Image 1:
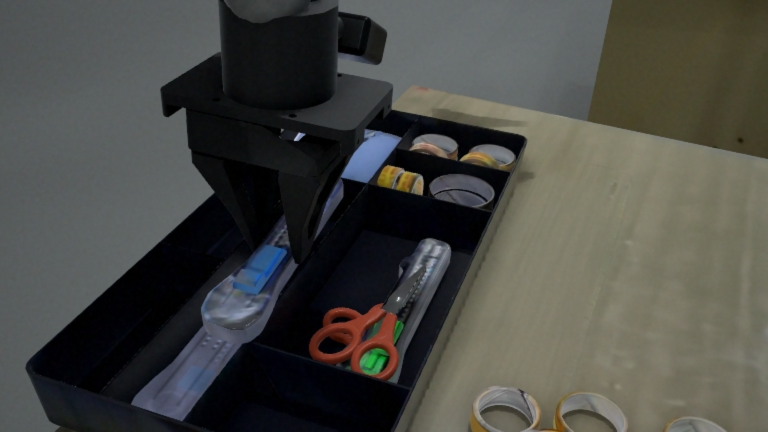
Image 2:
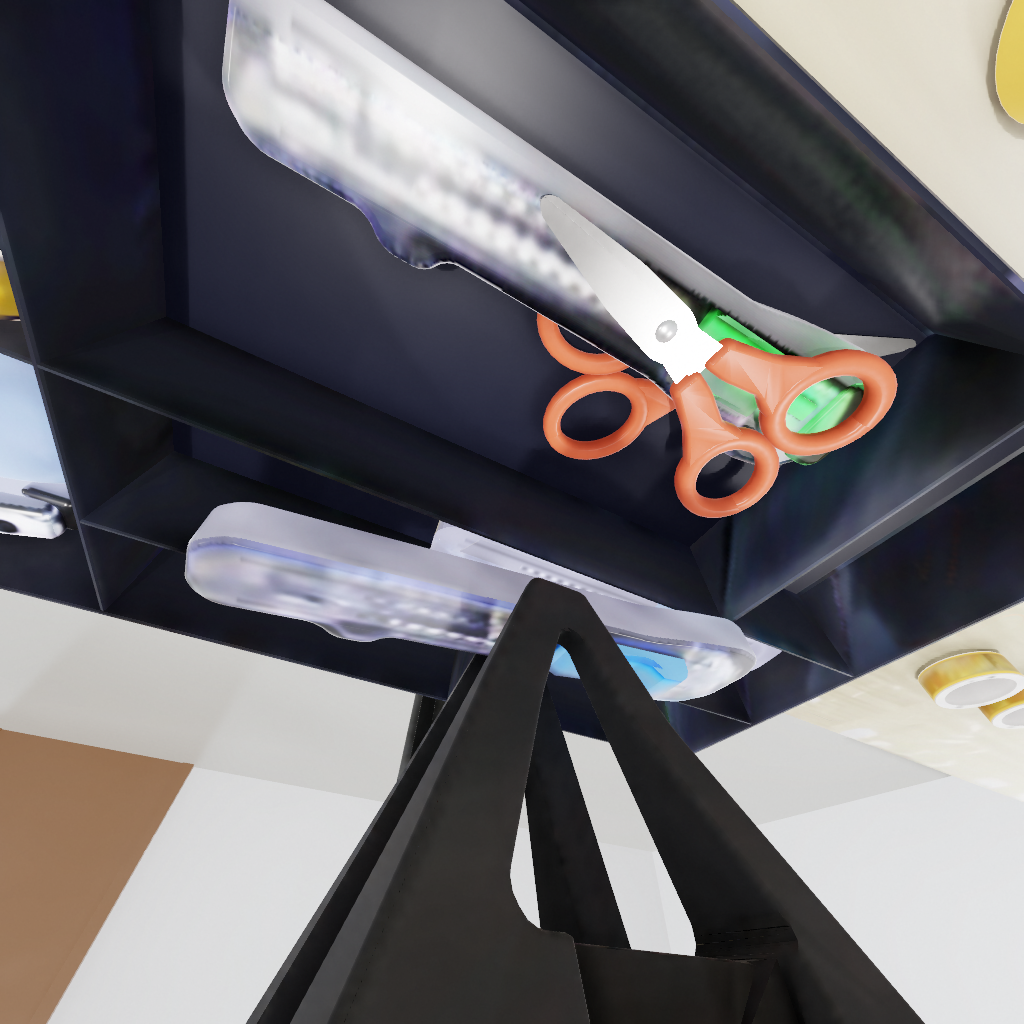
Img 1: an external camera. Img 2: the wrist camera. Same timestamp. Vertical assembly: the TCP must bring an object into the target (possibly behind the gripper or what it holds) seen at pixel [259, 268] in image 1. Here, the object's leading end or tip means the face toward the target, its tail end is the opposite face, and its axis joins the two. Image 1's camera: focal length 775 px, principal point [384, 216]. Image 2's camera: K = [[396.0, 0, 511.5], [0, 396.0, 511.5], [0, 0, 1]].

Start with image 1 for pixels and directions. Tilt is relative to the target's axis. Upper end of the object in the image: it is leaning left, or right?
left
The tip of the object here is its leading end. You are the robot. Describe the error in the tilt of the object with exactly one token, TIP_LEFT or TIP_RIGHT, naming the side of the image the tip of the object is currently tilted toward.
TIP_RIGHT
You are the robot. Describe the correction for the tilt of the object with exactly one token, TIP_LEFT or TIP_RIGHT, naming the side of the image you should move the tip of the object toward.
TIP_LEFT
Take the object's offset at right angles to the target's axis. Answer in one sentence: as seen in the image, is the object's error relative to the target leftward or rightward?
Its error is rightward.
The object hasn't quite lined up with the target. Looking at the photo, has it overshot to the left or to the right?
It has overshot to the right.
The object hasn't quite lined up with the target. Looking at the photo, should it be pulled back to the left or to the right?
It should be pulled back to the left.
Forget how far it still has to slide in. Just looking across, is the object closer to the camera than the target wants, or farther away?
farther away
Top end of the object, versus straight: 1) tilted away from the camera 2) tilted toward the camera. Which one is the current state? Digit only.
2
